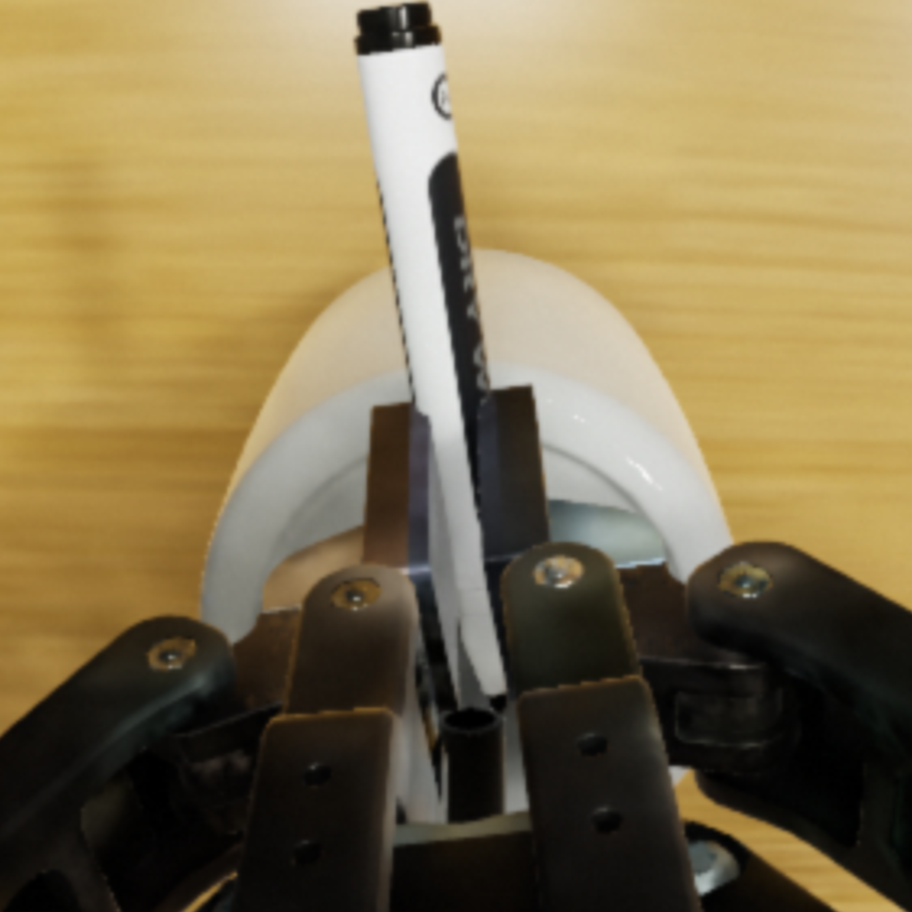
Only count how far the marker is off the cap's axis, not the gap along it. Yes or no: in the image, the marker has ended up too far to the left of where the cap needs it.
No

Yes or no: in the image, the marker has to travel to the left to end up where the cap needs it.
Yes

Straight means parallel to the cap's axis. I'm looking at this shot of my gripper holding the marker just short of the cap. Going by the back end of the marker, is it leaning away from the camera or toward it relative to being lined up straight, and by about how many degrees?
Toward the camera, 4.5°

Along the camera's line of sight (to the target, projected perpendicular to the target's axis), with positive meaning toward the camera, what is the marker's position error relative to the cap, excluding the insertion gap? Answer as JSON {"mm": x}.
{"mm": 7}

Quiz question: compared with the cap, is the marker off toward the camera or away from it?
Toward it

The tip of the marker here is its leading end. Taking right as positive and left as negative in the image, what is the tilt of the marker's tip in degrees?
6.7°

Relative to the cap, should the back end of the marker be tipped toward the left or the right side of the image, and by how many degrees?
Toward the right side, 6.7 degrees
